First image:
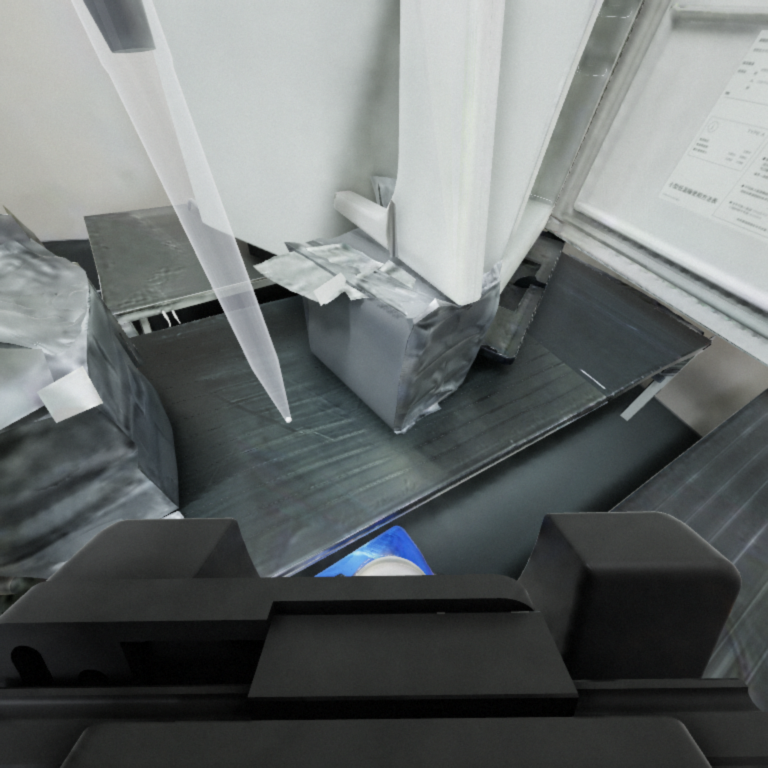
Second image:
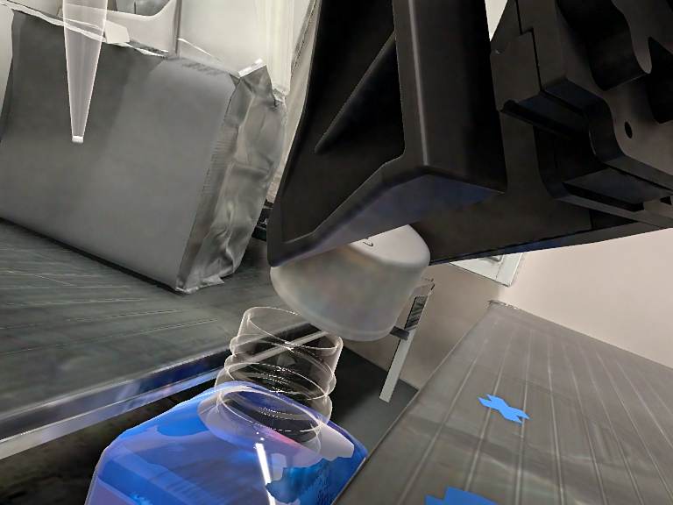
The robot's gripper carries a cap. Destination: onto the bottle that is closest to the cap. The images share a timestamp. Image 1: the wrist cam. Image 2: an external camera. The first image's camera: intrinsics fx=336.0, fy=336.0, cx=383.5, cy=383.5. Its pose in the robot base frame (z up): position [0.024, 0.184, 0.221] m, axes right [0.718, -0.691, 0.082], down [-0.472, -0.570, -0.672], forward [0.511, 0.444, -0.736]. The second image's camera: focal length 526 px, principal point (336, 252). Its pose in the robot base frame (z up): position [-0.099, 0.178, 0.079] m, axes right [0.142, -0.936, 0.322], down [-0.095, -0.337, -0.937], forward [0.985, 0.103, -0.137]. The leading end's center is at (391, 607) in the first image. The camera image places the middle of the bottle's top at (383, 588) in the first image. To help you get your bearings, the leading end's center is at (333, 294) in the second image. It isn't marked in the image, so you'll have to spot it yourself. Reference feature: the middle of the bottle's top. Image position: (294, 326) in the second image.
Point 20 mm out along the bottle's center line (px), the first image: (387, 578)
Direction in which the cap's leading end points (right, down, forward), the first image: [0.01, 0.40, 0.92]
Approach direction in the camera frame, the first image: [-0.08, 0.67, 0.74]
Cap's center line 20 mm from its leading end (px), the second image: (362, 240)
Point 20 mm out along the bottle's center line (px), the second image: (314, 267)
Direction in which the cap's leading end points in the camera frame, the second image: [-0.42, 0.80, 0.43]
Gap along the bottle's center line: 15.3 mm
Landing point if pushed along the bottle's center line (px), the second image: (316, 340)
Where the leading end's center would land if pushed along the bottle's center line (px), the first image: (388, 613)
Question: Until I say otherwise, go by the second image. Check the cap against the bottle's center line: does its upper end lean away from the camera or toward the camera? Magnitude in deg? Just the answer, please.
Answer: Toward, 18°
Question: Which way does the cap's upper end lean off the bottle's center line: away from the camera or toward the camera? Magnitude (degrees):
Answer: Toward, 18°
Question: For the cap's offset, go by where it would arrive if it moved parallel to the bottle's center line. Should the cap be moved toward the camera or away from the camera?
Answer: away from the camera
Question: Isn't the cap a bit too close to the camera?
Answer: Yes
